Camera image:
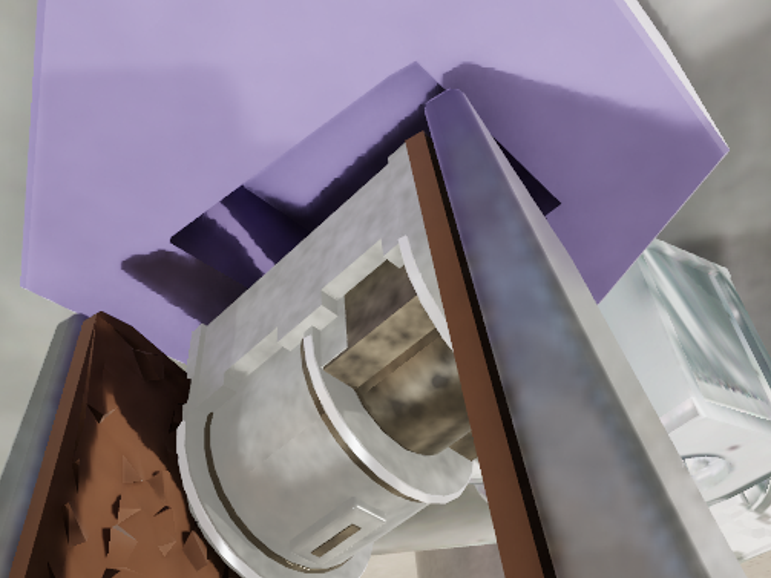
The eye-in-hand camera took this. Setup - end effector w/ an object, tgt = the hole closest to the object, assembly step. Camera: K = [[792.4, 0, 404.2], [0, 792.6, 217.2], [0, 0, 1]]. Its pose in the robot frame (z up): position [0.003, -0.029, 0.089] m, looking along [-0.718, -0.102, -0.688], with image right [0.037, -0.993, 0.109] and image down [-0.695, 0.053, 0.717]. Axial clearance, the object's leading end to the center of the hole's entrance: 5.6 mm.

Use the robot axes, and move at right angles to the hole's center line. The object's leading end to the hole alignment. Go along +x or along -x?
+x
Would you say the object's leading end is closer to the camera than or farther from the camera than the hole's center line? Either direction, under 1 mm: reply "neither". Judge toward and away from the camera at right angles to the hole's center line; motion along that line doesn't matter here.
farther
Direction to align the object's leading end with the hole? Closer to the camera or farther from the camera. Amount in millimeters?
closer, 8.5 mm
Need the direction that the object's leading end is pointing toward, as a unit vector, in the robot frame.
[-0.19, -0.01, -0.98]
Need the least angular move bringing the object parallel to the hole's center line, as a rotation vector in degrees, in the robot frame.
[1, -11, 0]
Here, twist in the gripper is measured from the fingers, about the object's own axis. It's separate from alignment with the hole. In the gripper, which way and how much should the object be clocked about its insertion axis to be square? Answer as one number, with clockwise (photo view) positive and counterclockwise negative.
12°
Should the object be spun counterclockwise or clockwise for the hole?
Clockwise
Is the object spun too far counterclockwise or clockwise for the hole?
Counterclockwise
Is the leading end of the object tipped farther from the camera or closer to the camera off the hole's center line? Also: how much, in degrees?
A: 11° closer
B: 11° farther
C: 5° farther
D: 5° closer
B
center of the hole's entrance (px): [368, 223]
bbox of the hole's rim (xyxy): [166, 56, 564, 340]
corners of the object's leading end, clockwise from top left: [192, 332], [405, 139], [562, 274], [357, 428]
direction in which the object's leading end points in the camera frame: [-0.10, -0.57, 0.81]
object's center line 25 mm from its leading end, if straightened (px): [399, 497]
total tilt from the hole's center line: 11°
